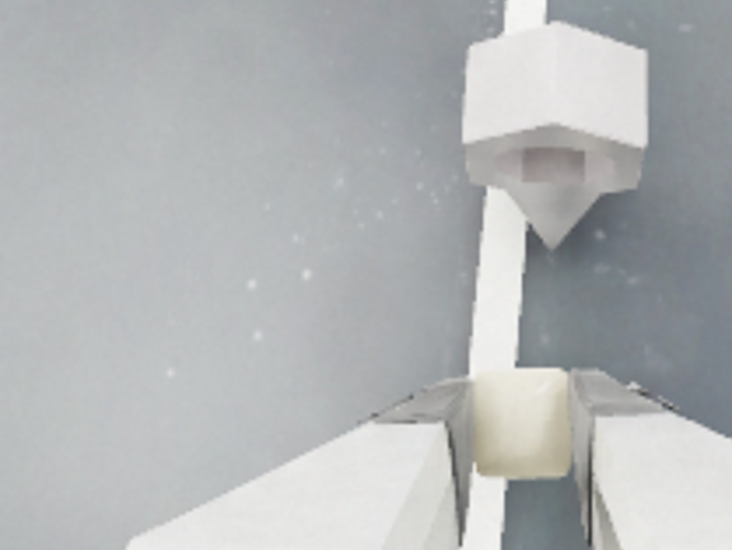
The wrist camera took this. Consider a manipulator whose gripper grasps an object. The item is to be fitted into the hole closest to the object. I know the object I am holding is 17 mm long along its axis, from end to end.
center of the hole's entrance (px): [553, 166]
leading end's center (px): [520, 371]
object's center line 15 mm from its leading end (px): [523, 463]
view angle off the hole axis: 66.5°
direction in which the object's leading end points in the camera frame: [-0.03, -0.97, 0.25]
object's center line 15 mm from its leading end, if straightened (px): [517, 463]
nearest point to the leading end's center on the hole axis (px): [546, 361]
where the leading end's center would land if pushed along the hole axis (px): [528, 183]

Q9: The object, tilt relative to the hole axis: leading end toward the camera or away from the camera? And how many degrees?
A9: toward, 0.3°

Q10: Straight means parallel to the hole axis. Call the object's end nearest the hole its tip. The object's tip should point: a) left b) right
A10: b

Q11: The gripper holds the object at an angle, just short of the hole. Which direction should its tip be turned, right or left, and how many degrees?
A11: Right, 3.7 degrees

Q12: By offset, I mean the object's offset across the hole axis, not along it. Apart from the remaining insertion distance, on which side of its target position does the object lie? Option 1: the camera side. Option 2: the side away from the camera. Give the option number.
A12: 2

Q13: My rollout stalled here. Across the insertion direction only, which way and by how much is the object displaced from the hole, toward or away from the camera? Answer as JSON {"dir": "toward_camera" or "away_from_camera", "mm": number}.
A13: {"dir": "away_from_camera", "mm": 7.9}

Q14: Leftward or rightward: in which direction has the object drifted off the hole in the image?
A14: Leftward

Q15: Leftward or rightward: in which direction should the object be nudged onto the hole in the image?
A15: Rightward
